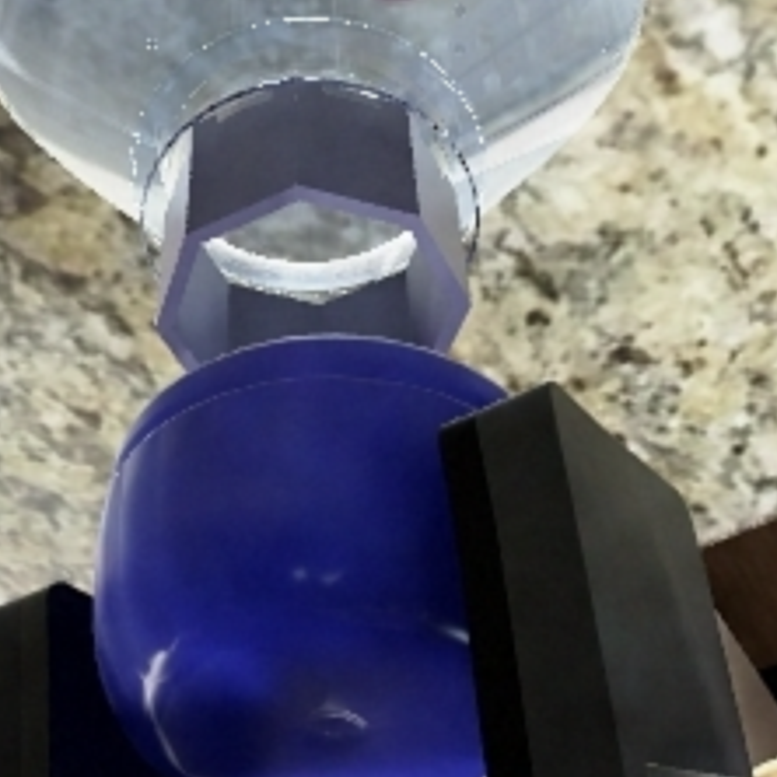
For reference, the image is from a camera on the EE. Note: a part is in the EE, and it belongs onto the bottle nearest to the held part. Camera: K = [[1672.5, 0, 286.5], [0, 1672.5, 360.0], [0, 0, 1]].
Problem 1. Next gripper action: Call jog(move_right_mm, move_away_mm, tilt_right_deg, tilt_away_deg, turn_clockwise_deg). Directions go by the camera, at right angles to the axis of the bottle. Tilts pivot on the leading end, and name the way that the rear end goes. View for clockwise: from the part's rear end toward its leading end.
jog(-1.5, 4.8, 2, -6, 0)
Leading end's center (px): (335, 479)
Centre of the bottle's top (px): (311, 316)
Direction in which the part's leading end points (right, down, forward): [0.03, -0.72, 0.69]
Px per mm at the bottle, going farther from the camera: 9.3
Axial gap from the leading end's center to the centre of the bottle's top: 24 mm
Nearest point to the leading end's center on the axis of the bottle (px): (316, 526)
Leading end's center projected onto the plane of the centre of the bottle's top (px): (328, 271)
